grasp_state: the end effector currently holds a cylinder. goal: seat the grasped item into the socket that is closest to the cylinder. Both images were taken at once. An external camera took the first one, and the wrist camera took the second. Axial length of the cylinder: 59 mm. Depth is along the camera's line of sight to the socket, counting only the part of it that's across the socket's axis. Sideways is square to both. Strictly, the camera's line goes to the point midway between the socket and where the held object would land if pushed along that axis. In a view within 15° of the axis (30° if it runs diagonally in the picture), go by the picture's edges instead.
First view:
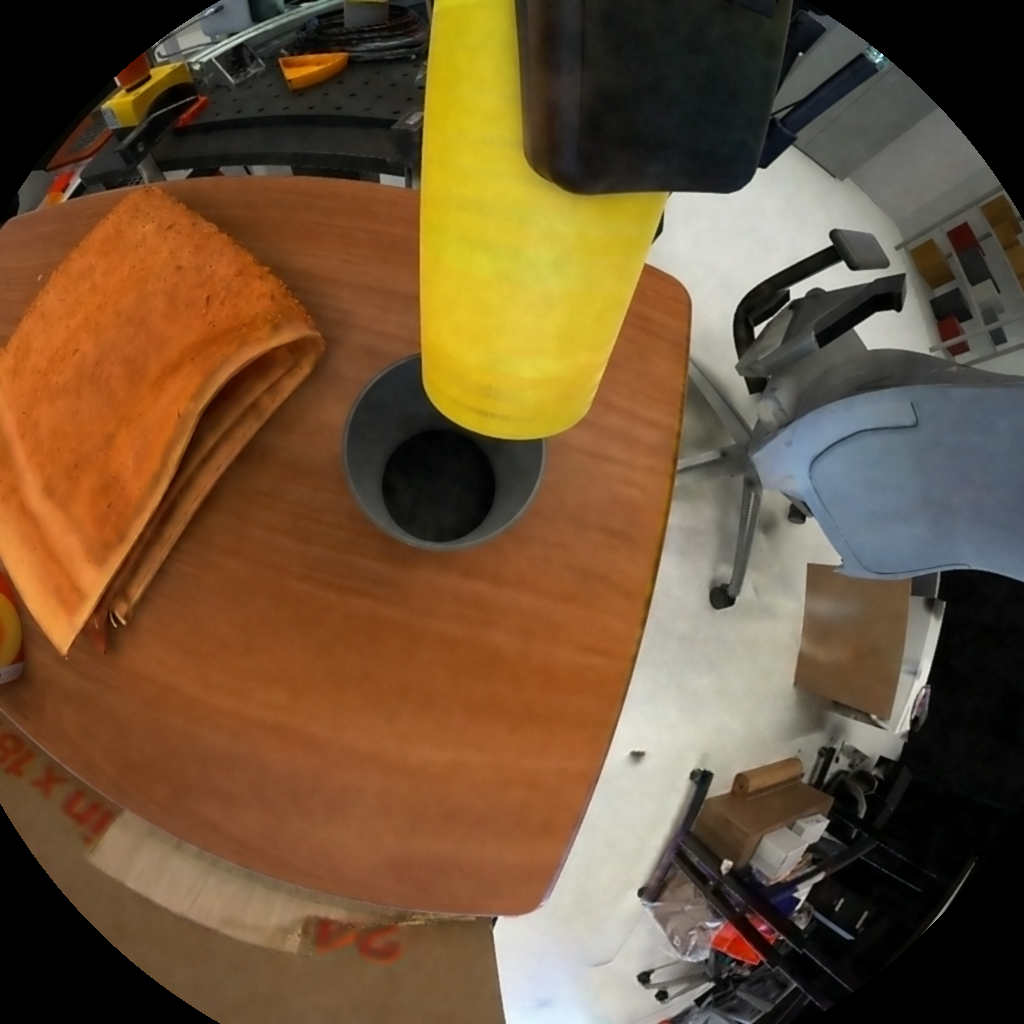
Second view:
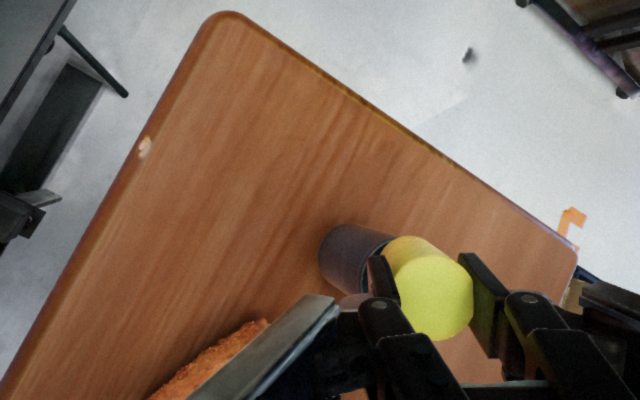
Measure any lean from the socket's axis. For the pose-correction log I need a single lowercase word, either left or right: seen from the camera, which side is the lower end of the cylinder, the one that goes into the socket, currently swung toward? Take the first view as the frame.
right

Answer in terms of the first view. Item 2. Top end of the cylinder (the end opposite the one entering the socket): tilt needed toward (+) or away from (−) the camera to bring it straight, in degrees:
24°

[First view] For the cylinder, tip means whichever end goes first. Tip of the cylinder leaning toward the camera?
Yes

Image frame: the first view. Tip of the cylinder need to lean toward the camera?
No

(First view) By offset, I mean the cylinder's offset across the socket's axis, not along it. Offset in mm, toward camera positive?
-10.7 mm

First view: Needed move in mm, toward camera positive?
10.7 mm

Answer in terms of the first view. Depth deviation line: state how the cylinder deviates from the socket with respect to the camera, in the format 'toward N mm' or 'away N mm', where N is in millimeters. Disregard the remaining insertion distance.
away 10.7 mm

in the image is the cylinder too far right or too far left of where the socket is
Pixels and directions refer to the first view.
too far right

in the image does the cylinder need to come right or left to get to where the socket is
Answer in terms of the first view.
left
